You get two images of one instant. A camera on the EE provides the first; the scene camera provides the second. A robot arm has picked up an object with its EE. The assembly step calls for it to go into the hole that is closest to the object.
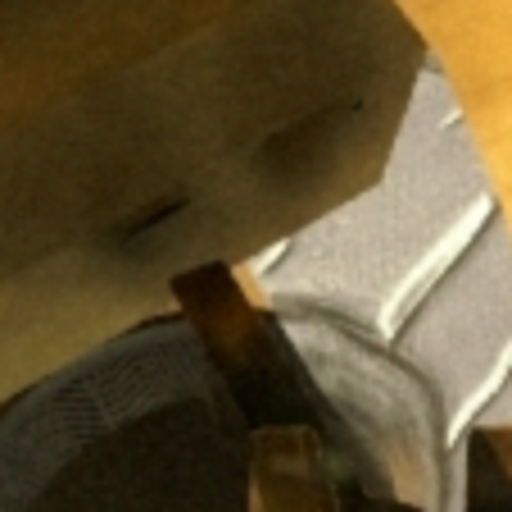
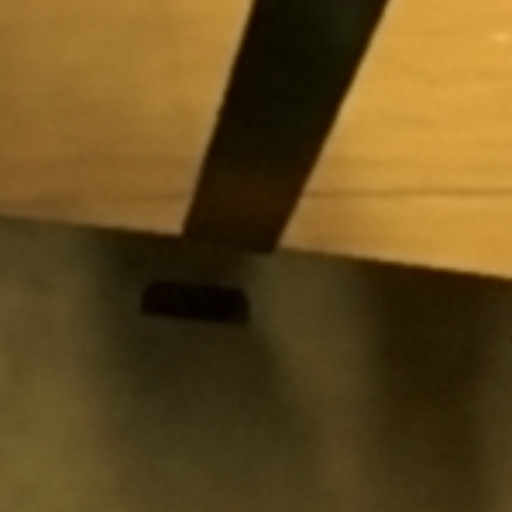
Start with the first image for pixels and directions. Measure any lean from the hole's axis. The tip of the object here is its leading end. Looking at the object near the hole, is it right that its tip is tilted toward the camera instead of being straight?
No
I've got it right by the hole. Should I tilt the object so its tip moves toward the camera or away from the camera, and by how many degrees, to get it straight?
Tip toward the camera, 12.2°
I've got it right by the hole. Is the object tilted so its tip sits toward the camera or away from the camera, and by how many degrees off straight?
Tip away from the camera, 12.2°
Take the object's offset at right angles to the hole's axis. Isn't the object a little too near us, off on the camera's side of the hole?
Yes
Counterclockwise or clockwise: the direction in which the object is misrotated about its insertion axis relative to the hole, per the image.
clockwise
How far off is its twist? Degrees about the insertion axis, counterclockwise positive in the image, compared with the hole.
-5.7
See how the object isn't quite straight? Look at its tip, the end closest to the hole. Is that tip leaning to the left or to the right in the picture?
Right
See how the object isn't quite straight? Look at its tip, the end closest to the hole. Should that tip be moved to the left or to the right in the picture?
Left
